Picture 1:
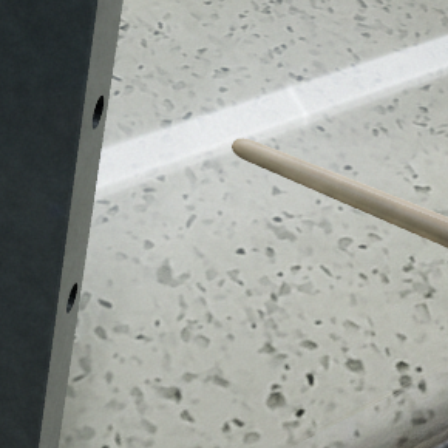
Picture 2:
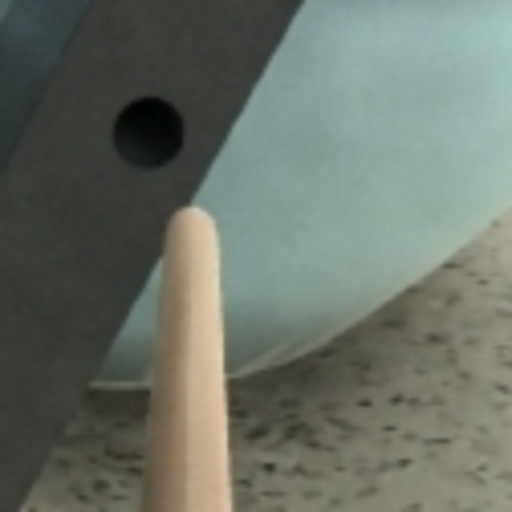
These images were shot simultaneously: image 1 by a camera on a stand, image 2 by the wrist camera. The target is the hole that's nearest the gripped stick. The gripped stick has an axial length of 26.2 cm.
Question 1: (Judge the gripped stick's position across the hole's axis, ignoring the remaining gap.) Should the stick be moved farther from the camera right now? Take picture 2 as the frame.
Yes

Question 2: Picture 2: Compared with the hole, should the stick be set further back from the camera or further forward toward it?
Further back

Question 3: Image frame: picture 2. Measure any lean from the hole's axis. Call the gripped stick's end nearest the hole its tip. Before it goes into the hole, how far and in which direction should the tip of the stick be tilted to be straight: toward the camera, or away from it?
3° toward the camera

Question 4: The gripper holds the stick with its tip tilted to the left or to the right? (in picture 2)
The tip is tilted to the right.

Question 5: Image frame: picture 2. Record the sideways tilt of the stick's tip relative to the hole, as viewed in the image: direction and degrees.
Right, 8°

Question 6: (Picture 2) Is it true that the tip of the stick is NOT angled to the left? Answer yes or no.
yes
